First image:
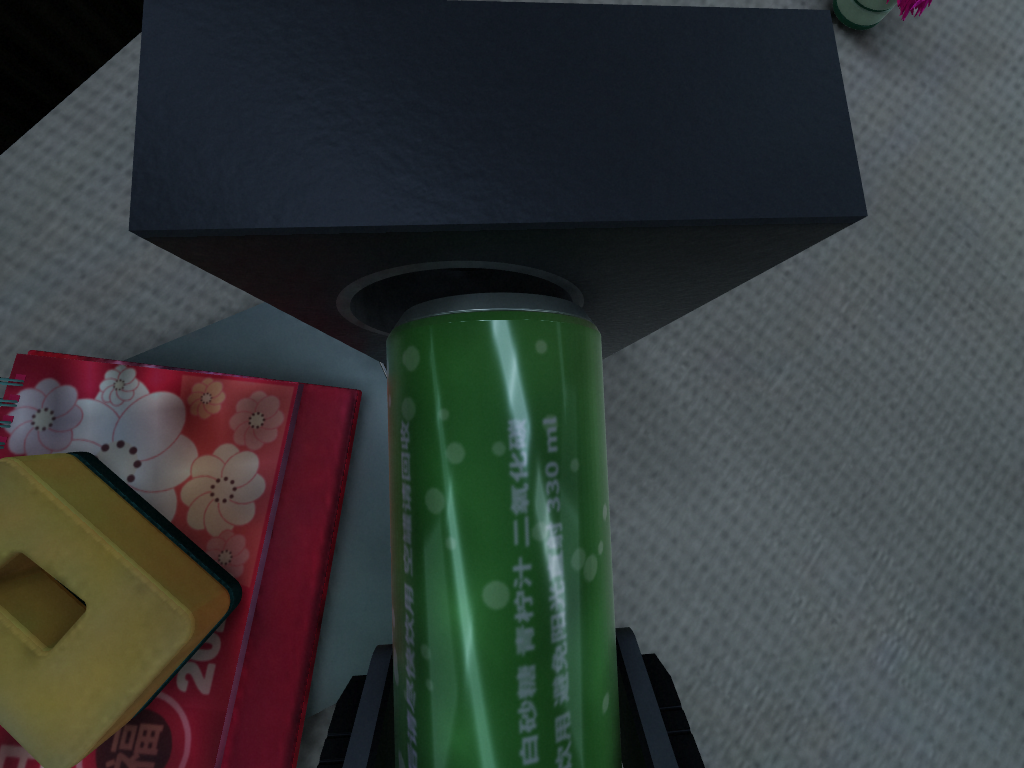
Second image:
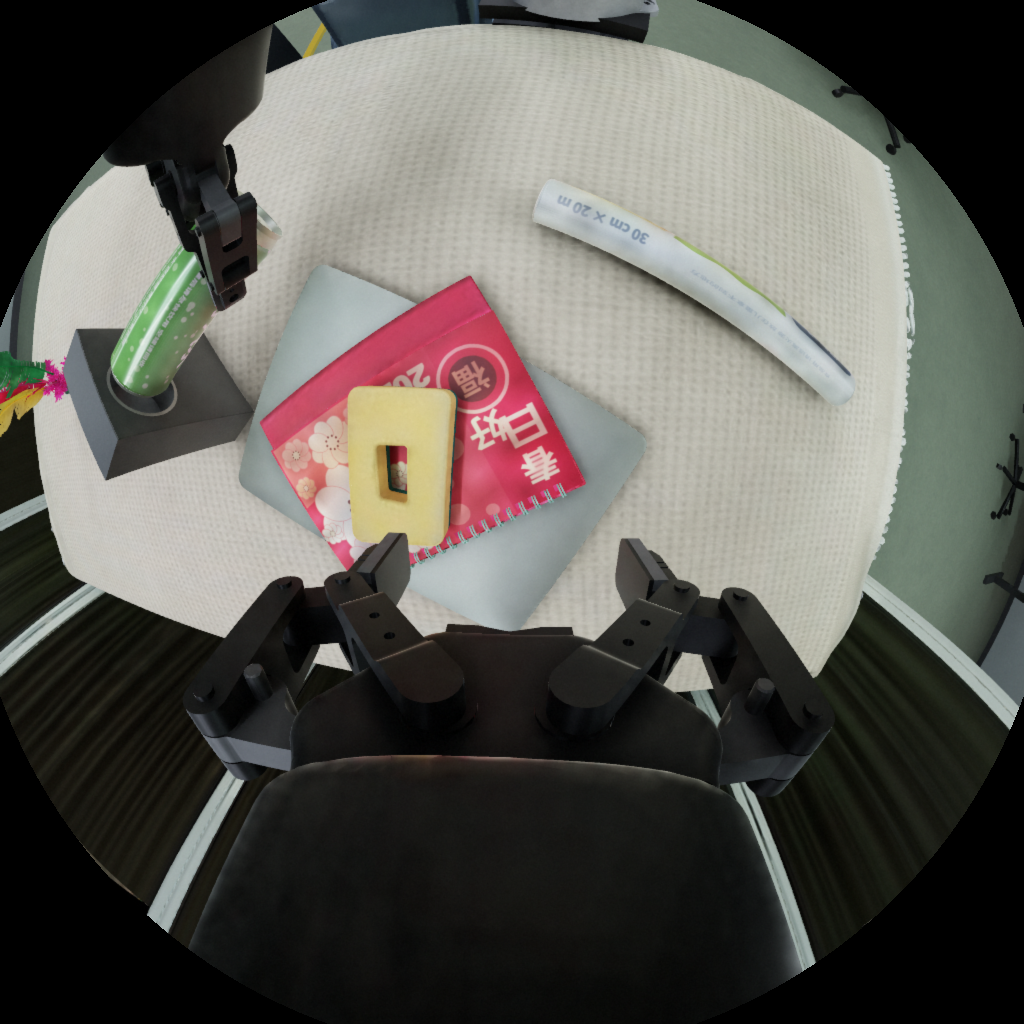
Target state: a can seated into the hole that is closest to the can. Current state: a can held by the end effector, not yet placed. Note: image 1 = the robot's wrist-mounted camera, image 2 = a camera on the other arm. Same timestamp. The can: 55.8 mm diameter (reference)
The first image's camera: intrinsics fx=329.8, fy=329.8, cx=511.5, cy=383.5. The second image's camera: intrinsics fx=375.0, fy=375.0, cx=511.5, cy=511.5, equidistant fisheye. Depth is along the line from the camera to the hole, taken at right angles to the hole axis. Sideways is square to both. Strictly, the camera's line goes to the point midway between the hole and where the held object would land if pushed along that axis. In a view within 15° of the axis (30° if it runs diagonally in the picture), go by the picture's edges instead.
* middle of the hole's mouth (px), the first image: (466, 315)
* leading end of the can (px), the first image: (494, 318)
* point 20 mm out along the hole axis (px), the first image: (469, 385)
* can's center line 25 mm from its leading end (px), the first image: (497, 410)
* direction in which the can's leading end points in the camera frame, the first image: [-0.04, -1.00, 0.04]
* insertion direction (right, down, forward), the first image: [-0.06, -0.99, 0.10]
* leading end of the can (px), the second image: (137, 375)
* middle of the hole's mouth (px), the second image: (142, 384)
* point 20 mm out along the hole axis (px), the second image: (152, 363)
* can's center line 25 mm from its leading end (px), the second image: (151, 349)
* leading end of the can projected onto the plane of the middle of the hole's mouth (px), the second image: (136, 378)
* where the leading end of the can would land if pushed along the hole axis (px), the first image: (494, 310)

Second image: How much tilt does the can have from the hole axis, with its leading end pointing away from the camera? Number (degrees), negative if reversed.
-2

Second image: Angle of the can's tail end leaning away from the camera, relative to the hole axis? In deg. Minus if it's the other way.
2

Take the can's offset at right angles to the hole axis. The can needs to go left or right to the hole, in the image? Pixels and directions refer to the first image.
Left

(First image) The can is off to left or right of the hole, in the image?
Right
